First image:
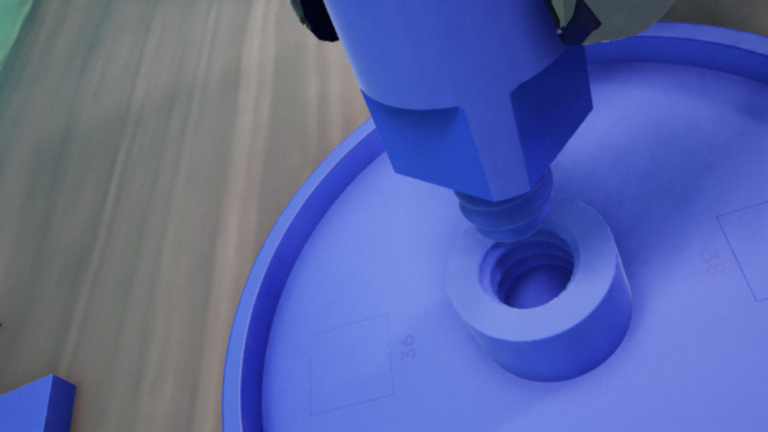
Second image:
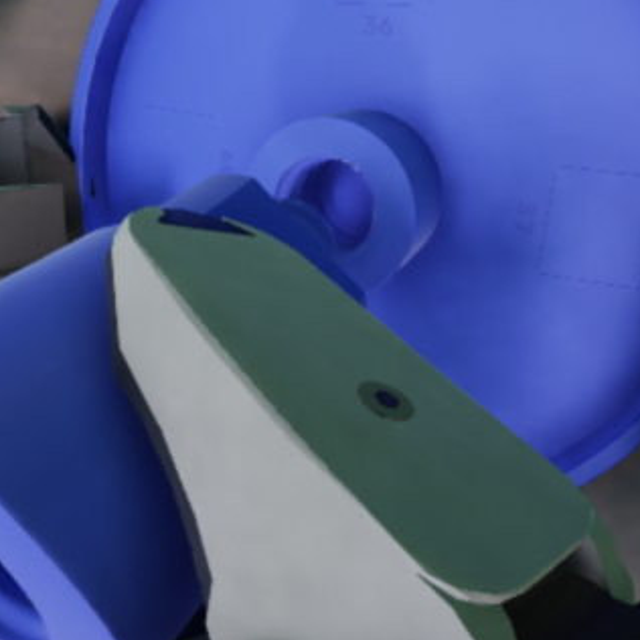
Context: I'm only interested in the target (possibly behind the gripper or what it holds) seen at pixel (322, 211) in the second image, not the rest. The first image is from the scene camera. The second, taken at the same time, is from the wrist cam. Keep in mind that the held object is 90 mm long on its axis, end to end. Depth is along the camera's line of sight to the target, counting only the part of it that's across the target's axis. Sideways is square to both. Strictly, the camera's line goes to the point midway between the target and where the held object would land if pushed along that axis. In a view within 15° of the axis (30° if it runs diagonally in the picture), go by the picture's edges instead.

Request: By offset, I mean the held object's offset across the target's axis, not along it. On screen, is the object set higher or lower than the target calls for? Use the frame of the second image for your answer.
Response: lower
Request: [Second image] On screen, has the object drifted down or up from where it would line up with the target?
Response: Down
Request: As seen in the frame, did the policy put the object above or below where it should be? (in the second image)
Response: Below
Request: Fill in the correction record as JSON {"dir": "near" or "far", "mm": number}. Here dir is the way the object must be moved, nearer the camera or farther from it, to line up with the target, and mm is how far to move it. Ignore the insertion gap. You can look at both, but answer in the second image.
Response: {"dir": "far", "mm": 1}
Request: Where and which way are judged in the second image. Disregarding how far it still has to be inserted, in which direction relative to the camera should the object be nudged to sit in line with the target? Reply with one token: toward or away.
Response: away
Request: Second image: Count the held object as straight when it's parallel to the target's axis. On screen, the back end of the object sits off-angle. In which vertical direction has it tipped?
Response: Down
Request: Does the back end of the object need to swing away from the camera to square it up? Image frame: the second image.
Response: Yes
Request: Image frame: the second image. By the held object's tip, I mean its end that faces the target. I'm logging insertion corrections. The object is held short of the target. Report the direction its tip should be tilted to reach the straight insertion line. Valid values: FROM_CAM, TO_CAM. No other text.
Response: TO_CAM
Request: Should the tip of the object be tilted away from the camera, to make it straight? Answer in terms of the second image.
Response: No
